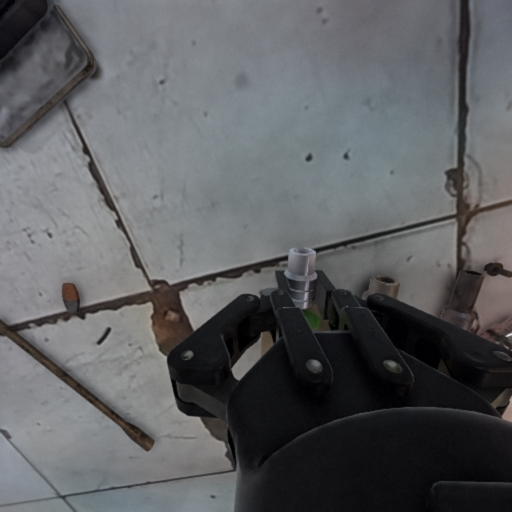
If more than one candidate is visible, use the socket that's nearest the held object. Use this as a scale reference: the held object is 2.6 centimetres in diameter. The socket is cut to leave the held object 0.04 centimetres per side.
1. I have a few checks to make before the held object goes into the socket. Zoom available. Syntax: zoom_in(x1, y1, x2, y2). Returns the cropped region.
zoom_in(250, 220, 380, 350)
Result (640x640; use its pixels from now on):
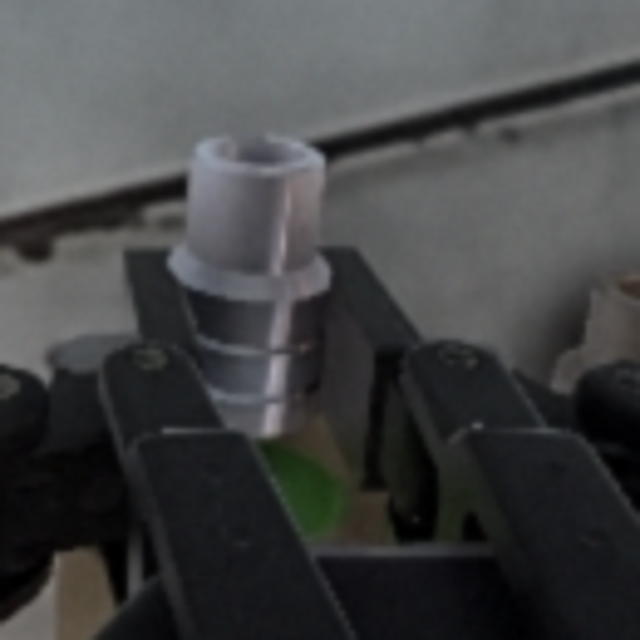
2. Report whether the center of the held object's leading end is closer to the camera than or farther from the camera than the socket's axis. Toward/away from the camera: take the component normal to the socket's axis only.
Farther
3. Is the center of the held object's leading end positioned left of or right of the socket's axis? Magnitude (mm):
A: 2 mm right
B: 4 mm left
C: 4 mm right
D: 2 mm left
B
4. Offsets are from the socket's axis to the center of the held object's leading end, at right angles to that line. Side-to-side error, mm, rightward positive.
-4 mm
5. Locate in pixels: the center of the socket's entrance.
(256, 486)
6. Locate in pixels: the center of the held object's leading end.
(239, 396)
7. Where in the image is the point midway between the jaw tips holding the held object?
(235, 300)
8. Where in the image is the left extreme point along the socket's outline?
(174, 474)
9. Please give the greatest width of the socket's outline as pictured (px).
169
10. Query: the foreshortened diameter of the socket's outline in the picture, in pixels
94
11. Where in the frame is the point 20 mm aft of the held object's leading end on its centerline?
(247, 285)
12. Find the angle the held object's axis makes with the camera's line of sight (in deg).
60
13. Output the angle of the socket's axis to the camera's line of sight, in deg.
56
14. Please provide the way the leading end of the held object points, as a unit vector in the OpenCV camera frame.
[0.00, 0.95, 0.31]
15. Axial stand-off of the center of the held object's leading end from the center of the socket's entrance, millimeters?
14 mm
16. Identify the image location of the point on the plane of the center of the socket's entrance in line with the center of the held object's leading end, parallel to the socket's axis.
(234, 469)
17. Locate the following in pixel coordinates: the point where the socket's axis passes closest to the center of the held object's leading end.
(262, 412)
